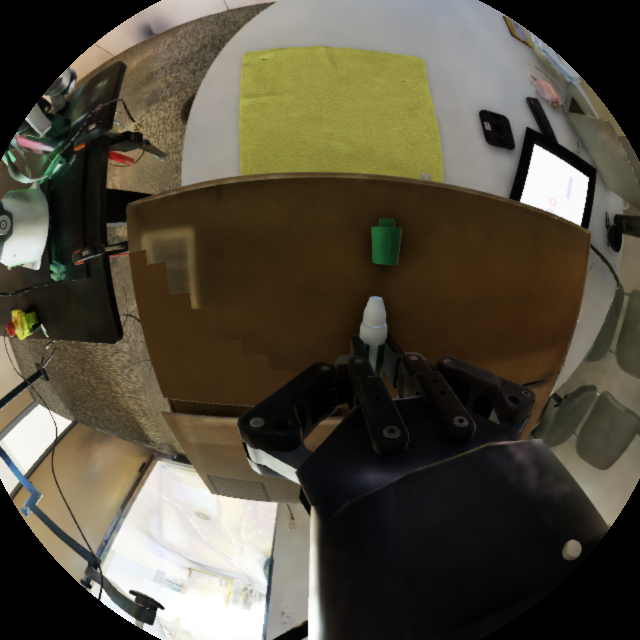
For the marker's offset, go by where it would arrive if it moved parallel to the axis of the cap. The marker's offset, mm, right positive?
-4 mm

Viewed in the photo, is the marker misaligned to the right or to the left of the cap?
Left
